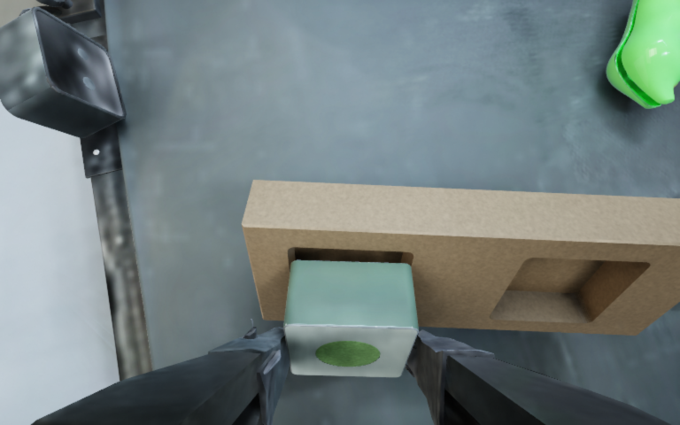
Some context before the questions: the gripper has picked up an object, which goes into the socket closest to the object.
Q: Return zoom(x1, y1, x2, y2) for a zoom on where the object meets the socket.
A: zoom(240, 195, 470, 425)
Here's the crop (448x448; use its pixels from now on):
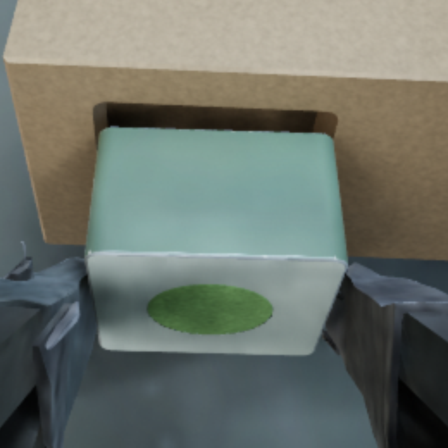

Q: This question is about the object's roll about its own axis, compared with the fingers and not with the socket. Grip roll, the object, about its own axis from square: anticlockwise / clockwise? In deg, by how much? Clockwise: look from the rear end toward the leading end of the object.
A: 0.7° clockwise

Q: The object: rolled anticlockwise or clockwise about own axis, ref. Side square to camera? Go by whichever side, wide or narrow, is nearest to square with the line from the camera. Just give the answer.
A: clockwise

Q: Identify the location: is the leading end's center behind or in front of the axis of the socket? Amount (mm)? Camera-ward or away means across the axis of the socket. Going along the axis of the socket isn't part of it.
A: 3.6 mm behind

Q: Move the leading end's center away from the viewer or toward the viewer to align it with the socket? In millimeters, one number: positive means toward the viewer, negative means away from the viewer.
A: 3.6
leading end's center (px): (211, 189)
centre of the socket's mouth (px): (210, 175)
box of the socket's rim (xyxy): [91, 101, 340, 235]
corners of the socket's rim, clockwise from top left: (91, 101), (340, 112), (305, 235), (104, 226)
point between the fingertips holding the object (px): (211, 273)
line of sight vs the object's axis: 59.5°
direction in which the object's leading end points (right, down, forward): [0.02, -0.74, 0.67]
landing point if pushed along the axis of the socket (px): (211, 186)
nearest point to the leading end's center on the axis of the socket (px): (210, 178)
